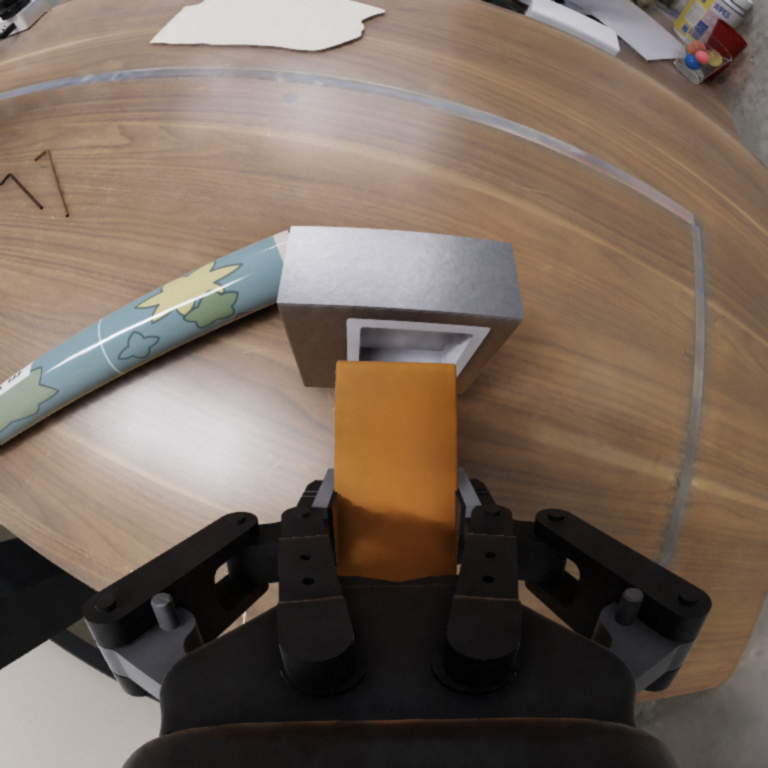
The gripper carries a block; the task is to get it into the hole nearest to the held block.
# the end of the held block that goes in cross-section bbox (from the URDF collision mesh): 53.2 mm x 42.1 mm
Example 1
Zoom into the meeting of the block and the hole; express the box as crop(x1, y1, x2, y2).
crop(220, 160, 690, 630)
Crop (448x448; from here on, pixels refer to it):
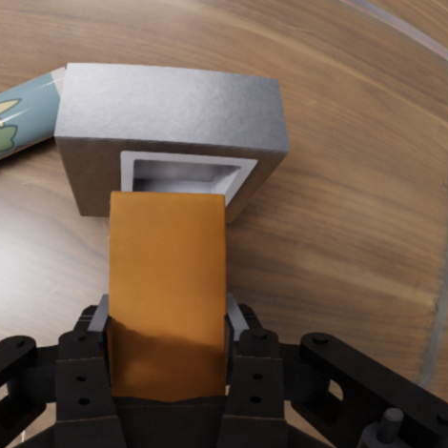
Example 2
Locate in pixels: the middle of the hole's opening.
(180, 188)
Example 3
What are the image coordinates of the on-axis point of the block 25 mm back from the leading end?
(166, 263)
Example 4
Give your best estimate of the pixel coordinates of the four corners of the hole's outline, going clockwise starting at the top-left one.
(133, 159), (242, 166), (213, 210), (131, 206)
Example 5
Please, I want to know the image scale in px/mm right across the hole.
2.0
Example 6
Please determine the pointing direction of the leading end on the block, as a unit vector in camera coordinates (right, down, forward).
[0.03, -0.99, 0.17]
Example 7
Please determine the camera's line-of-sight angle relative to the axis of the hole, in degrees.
67
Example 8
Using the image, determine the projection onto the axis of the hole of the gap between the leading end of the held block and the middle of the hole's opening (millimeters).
15.6
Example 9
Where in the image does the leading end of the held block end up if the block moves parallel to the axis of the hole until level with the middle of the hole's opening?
(168, 172)
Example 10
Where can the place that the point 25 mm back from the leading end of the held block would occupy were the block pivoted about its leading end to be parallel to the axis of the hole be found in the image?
(166, 262)
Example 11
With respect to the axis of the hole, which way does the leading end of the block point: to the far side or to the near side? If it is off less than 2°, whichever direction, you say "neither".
Near side
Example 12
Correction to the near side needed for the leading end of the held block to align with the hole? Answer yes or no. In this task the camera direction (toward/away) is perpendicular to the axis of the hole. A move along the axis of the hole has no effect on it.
No
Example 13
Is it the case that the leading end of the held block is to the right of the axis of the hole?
No
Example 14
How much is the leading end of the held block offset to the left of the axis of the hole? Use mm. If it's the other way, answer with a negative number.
5.6
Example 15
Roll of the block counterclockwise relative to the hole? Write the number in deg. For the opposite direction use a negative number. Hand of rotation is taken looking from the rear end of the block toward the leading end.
6
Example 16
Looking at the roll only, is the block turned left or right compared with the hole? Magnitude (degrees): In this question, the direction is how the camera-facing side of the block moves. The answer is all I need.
6° left
